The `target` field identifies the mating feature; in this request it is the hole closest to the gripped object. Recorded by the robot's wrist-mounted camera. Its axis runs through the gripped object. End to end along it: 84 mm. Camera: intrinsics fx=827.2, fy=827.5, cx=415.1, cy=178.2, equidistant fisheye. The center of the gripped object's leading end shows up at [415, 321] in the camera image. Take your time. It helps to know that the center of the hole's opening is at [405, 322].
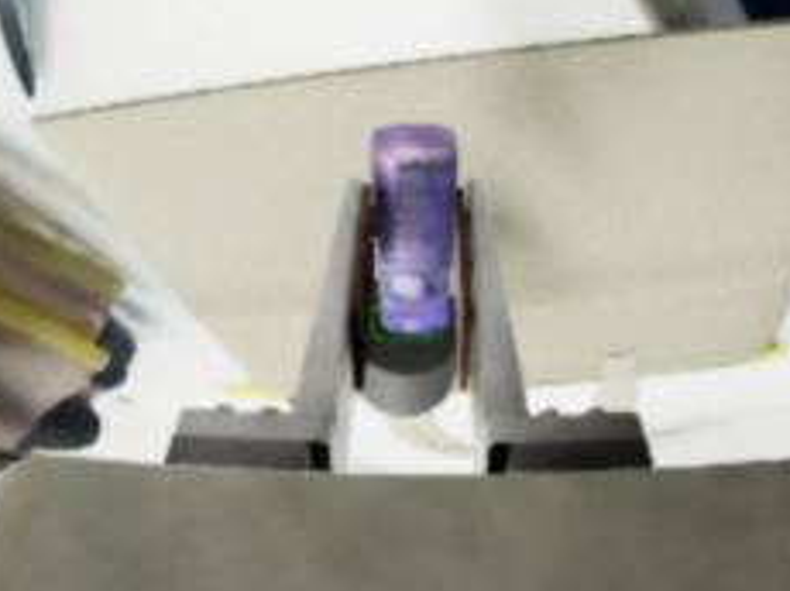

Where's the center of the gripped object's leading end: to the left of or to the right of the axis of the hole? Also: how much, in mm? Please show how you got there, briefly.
Leading end at [415, 321], hole at [405, 322]
Gap along the axis ≈ 26.1 mm
Pushed straight in, it lands at [413, 355]
Its miss has a component of 9.2 px to the right
Scale that way ≈ 2.91 px/mm
Offset = 9.2 / 2.91 = 3.2 mm
Final answer: 3.2 mm right
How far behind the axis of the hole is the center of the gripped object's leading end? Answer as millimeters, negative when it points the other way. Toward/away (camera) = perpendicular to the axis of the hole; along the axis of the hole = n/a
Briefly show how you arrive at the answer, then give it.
Leading end at [415, 321], hole at [405, 322]
Gap along the axis ≈ 26.1 mm
Pushed straight in, it lands at [413, 355]
Its miss has a component of 32.7 px toward the viewer
Scale that way ≈ 2.62 px/mm
Offset = 32.7 / 2.62 = 12.5 mm
Final answer: -12.5
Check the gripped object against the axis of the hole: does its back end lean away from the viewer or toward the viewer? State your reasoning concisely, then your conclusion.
Leading end at [415, 321]
50 mm back along its center line: [414, 225]
If it were straight, that would be at [420, 237]
The difference has a component of 11.9 px away from the viewer
At about 3.22 px/mm, that's 11.9 / 3.22 = 3.7 mm
Its back end leans asin(3.7 / 50) = 4° that way, so its leading end points toward the viewer
Final answer: Away
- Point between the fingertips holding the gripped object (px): [414, 222]
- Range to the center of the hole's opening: 28.8 cm
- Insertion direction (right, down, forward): [-0.03, 0.59, 0.81]
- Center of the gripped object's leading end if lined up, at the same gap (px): [407, 286]
